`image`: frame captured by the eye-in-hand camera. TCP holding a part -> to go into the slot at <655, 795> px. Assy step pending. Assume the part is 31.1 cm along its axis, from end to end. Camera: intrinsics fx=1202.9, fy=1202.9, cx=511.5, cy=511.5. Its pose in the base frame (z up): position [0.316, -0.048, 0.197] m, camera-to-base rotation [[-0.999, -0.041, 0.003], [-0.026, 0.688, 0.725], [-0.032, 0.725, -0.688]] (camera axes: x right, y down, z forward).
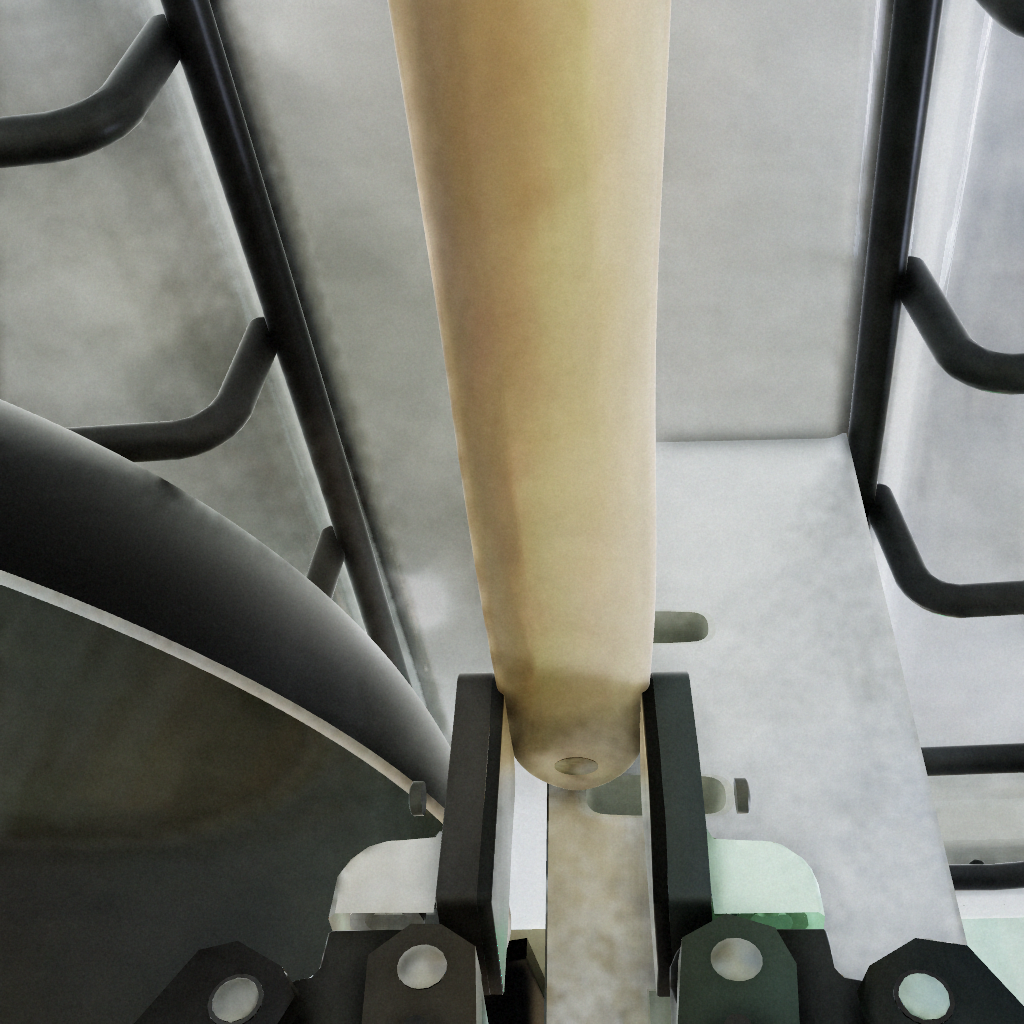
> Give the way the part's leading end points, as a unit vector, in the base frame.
[-0.10, 0.98, -0.15]
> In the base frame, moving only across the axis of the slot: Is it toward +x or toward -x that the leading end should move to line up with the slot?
-x
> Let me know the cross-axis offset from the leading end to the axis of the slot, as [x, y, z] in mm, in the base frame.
[-11.8, -1.0, 1.9]
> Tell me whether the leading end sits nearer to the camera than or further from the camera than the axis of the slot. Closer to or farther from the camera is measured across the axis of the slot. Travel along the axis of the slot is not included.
Further
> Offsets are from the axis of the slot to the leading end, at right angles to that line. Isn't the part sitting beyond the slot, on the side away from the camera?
Yes
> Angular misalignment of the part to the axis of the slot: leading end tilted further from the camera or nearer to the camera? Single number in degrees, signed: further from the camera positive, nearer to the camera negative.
9
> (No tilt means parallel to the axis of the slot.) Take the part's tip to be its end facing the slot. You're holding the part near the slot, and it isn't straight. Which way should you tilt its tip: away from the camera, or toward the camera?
toward
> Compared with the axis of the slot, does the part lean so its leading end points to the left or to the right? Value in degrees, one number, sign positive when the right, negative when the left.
1
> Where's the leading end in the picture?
(578, 773)
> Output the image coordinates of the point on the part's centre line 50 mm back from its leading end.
(563, 608)
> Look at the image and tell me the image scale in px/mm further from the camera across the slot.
5.8
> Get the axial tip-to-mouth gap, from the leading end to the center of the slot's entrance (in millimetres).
3.3 mm
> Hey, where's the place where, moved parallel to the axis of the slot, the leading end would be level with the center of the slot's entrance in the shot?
(578, 784)
